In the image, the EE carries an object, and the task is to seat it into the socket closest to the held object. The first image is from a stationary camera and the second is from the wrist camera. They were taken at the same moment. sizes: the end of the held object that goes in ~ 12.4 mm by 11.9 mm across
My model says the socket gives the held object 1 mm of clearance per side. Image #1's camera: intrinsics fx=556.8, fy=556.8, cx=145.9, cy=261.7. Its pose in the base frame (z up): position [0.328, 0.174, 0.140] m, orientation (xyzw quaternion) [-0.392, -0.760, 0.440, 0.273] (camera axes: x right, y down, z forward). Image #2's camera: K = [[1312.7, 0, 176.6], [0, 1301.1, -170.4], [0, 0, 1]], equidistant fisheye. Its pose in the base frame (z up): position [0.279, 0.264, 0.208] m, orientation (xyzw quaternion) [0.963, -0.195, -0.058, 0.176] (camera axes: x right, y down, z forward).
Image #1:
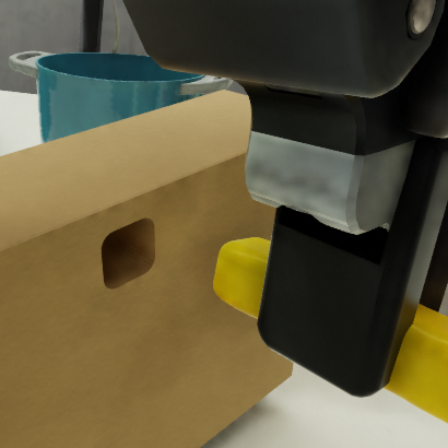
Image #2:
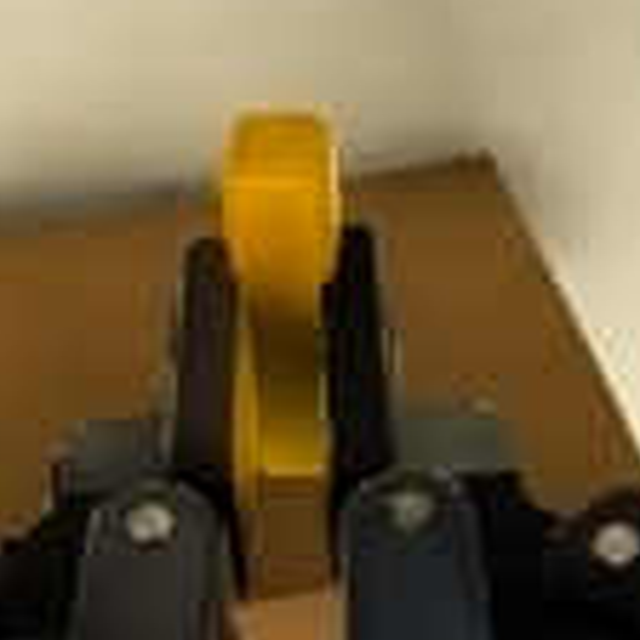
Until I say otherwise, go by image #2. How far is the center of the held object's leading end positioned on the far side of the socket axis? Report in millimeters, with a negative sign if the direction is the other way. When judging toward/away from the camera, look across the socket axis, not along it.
-4
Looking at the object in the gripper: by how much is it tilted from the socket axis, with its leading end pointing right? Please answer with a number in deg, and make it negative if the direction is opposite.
-1
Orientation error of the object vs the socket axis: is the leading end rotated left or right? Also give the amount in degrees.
left, 1°
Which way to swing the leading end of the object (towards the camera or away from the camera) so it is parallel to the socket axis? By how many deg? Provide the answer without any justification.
towards, 3°
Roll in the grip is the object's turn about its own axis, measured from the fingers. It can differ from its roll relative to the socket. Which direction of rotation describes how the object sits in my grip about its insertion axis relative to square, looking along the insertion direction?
Clockwise
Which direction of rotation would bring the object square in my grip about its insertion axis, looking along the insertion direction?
Counterclockwise
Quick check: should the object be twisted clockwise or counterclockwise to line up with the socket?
counterclockwise
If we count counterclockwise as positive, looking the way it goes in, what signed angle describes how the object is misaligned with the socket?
-14°
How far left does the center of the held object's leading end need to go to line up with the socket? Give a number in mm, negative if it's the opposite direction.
-9
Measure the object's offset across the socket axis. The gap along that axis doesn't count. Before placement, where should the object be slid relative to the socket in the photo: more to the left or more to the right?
It should be slid more to the right.
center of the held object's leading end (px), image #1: (230, 263)
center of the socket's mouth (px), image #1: (129, 253)
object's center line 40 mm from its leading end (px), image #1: (436, 361)
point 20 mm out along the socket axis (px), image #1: (197, 294)
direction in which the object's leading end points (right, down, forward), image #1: [-0.64, -0.36, 0.68]
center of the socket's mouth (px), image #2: (371, 512)
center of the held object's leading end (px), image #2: (302, 450)
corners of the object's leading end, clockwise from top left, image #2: (265, 418), (347, 419), (341, 483), (256, 480)
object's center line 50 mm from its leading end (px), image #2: (276, 159)
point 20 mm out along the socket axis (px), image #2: (366, 421)
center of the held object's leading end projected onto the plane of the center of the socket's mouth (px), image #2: (312, 539)
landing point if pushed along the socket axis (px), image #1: (161, 227)
